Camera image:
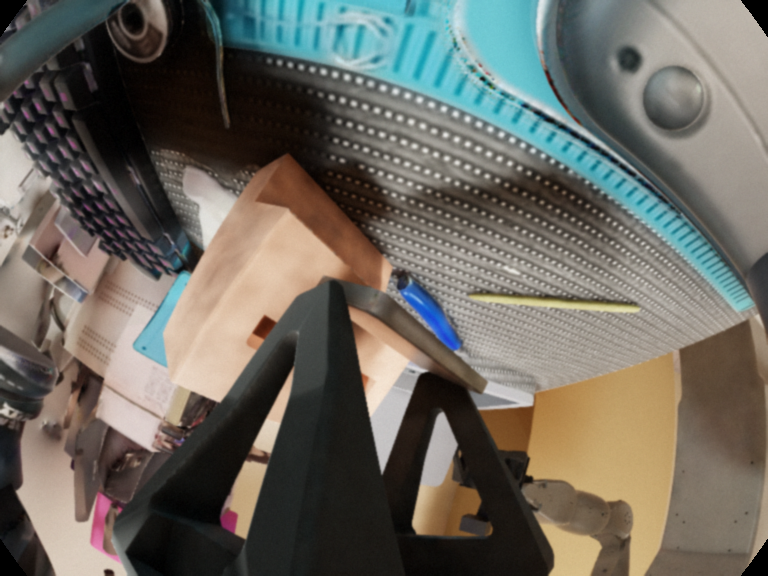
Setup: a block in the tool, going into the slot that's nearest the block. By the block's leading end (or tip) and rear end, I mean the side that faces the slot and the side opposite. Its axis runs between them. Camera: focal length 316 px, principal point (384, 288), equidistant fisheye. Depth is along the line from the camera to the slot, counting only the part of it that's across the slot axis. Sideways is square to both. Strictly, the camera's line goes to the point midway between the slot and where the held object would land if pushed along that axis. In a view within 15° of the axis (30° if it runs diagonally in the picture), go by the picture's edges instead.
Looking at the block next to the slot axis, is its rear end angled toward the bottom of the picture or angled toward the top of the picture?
Up

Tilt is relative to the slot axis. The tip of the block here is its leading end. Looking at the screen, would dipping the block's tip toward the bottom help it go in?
No

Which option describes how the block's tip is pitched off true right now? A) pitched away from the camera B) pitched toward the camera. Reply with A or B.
A

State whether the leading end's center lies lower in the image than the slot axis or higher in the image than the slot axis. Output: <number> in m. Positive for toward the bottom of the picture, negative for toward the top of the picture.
-0.0213

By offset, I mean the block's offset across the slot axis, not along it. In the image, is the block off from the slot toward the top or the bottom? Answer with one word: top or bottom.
top

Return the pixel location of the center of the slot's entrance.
(321, 367)

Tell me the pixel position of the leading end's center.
(376, 329)

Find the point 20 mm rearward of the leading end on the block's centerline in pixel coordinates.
(420, 347)

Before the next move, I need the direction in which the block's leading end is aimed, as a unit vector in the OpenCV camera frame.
[-0.63, -0.15, 0.76]

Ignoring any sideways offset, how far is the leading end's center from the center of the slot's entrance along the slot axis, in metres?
0.0136 m

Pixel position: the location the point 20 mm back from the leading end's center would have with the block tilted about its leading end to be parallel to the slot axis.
(420, 357)

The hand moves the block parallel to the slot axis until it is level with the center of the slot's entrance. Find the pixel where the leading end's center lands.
(352, 314)
